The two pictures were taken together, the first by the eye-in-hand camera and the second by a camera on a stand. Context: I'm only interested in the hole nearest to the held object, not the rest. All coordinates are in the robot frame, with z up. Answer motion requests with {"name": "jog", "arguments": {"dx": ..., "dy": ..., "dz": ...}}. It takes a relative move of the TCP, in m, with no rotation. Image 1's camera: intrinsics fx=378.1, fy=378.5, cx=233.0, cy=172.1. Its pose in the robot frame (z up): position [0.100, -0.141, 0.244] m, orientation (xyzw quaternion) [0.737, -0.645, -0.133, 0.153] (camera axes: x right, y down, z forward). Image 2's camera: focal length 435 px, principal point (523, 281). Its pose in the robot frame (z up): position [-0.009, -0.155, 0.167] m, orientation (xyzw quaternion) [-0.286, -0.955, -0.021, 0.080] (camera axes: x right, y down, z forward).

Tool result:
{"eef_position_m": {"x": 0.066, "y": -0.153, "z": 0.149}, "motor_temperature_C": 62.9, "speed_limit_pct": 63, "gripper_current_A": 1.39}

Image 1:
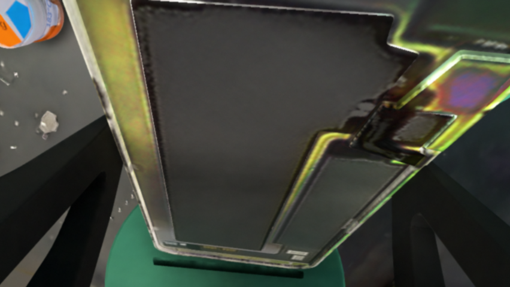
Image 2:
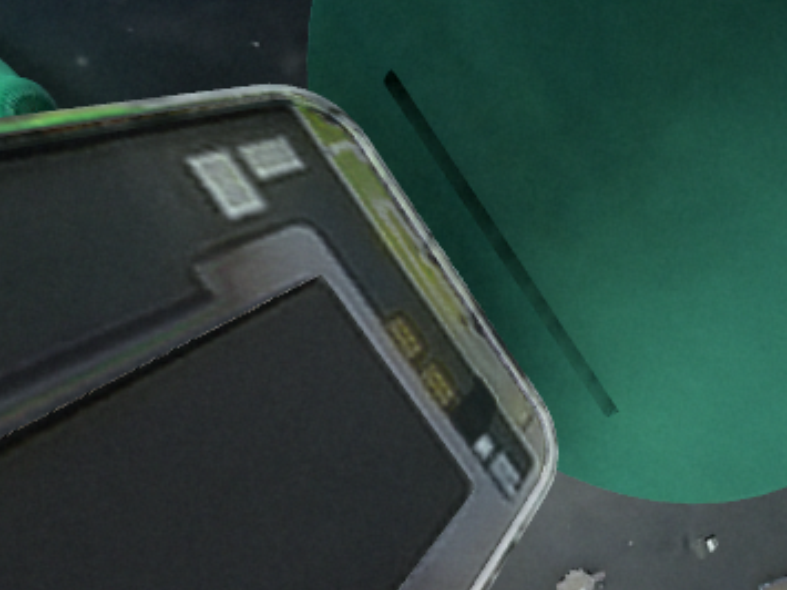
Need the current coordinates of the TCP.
{"x": 0.066, "y": -0.153, "z": 0.149}

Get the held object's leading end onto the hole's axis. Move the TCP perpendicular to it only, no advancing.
{"name": "jog", "arguments": {"dx": 0.000, "dy": 0.001, "dz": 0.000}}
